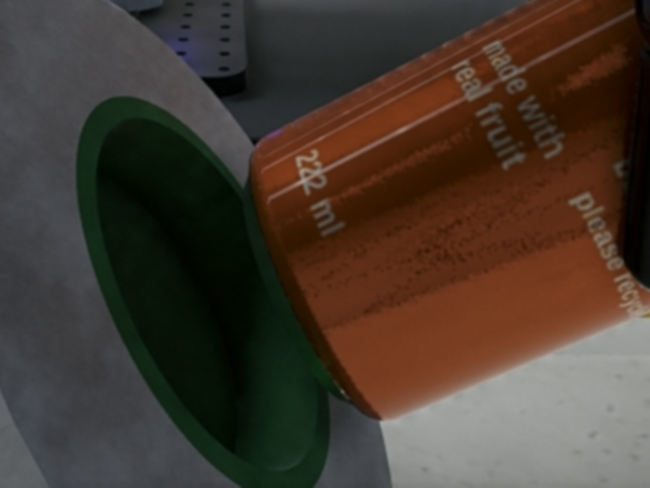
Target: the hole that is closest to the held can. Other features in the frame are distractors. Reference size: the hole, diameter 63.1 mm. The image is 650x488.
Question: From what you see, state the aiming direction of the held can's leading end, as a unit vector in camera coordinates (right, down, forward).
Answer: [-0.87, 0.45, 0.19]
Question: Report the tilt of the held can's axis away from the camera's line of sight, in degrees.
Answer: 75.0
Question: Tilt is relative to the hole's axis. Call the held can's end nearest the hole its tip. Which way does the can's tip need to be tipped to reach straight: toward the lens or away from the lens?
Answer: Away from the lens, by 3.6°.
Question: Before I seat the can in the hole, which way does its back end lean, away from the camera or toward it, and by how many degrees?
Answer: Away from the camera, by 3.6 degrees.
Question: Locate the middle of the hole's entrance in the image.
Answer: (218, 279)
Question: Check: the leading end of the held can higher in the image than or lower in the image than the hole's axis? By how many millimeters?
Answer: 7.7 mm lower
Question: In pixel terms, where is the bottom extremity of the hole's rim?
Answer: (304, 456)
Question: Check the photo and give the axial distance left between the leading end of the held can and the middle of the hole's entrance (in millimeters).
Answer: 5.0
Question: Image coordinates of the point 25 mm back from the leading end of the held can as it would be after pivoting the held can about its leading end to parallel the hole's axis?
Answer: (415, 225)
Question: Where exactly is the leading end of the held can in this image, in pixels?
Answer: (302, 284)
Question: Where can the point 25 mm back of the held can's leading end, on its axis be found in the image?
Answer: (418, 230)
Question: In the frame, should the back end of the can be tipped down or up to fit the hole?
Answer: up
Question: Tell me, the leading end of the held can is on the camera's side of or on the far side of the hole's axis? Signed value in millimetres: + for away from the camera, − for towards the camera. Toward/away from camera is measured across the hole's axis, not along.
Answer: +23.4
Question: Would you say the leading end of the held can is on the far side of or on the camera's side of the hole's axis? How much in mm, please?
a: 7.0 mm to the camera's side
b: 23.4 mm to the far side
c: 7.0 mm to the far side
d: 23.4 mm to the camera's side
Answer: b
